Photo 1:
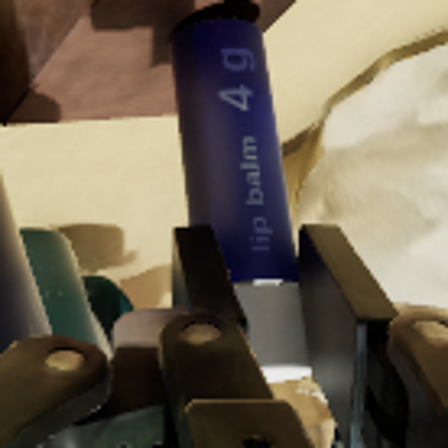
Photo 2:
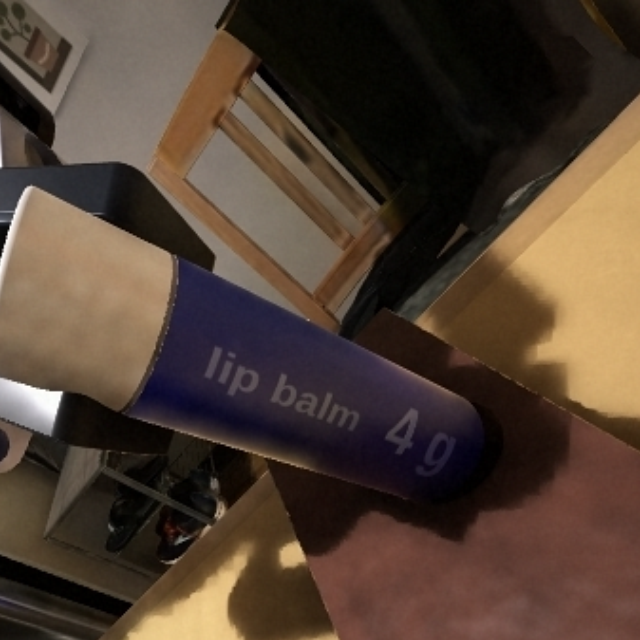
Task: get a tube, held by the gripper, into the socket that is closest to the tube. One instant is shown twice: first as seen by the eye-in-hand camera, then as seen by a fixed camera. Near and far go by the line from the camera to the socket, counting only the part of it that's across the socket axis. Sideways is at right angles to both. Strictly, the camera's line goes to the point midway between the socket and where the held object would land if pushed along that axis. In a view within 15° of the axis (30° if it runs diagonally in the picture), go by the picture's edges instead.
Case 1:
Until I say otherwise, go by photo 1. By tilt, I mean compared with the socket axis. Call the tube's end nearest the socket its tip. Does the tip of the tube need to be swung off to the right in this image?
No.

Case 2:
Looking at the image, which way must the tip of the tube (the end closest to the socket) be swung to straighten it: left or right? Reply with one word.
left

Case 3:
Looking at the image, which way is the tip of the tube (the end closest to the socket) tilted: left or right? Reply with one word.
right
